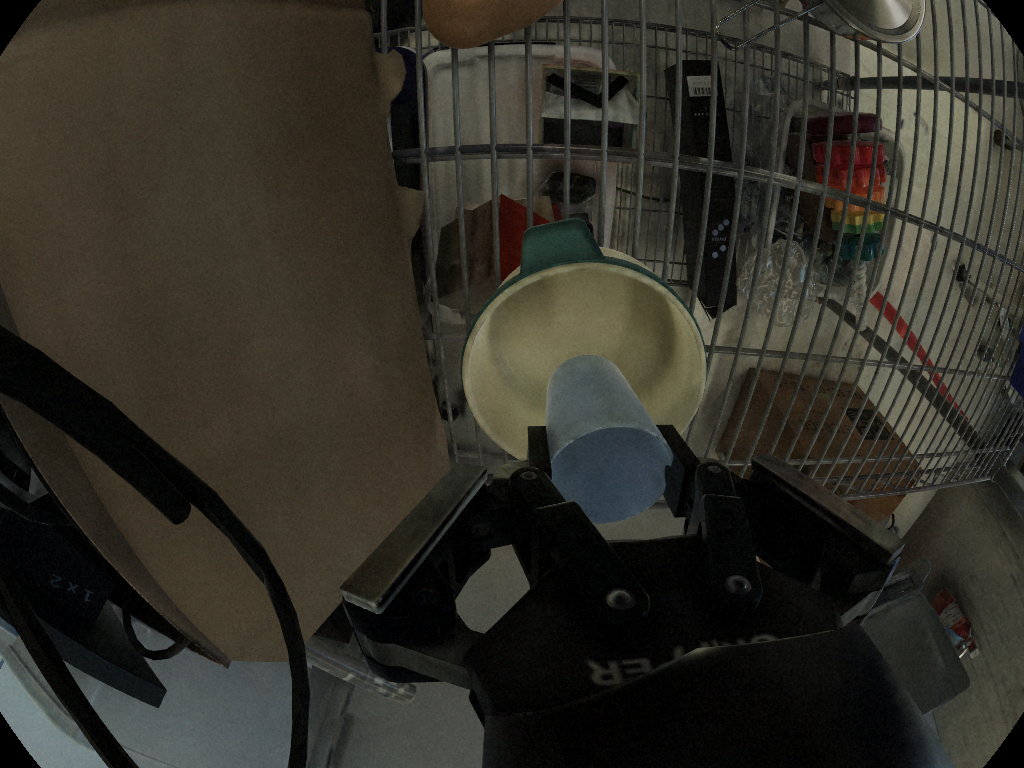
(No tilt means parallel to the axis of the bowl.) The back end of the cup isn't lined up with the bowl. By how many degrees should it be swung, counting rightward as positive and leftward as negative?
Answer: -6°
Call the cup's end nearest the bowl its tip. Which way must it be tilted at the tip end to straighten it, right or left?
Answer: right
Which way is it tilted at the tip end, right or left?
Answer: left
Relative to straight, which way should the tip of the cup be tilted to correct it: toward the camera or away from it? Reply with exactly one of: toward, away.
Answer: toward
